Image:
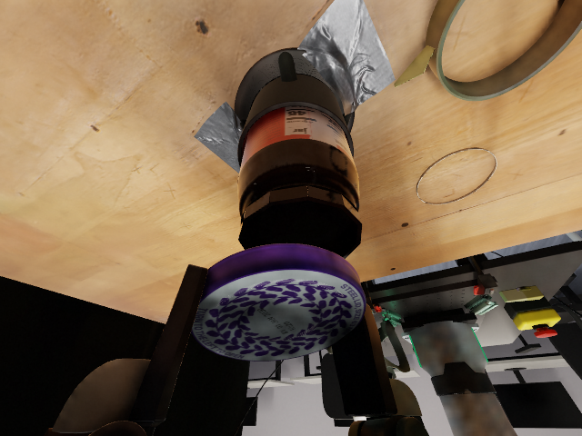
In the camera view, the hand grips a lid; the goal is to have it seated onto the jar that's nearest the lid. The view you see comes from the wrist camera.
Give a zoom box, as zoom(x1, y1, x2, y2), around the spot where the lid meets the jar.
zoom(210, 110, 520, 420)
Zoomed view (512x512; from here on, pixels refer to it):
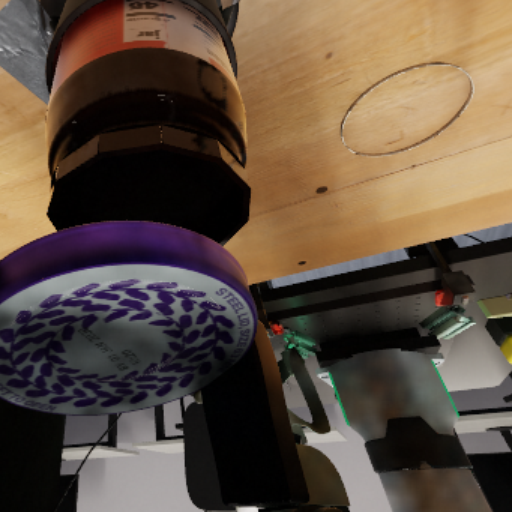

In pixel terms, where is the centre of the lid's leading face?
(114, 318)

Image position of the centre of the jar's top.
(149, 218)

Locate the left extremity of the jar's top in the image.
(47, 219)

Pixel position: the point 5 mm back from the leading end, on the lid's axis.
(115, 337)

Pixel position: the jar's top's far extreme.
(147, 267)

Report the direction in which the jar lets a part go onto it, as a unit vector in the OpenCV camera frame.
[-0.01, -0.74, 0.67]

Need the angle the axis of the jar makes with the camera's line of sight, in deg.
54.6°

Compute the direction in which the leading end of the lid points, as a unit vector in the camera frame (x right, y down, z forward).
[-0.12, -0.60, 0.79]

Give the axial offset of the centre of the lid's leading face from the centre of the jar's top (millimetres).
29 mm

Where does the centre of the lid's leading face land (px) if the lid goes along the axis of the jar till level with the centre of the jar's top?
(116, 221)

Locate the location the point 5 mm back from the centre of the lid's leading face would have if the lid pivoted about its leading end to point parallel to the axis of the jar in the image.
(113, 339)

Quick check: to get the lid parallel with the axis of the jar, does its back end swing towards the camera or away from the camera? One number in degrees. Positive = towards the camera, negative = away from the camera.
-11.1

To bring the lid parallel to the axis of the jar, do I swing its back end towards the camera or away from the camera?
away

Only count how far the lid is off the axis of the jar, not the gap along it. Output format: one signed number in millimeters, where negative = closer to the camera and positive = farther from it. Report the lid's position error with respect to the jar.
1

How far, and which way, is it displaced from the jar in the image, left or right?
10 mm left

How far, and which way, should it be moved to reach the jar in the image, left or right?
10 mm right

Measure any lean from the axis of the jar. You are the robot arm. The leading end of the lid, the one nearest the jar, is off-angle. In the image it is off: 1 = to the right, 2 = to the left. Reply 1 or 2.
2

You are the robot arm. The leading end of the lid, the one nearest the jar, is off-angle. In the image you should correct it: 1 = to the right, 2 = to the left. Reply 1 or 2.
1

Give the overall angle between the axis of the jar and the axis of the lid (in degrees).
12.6°
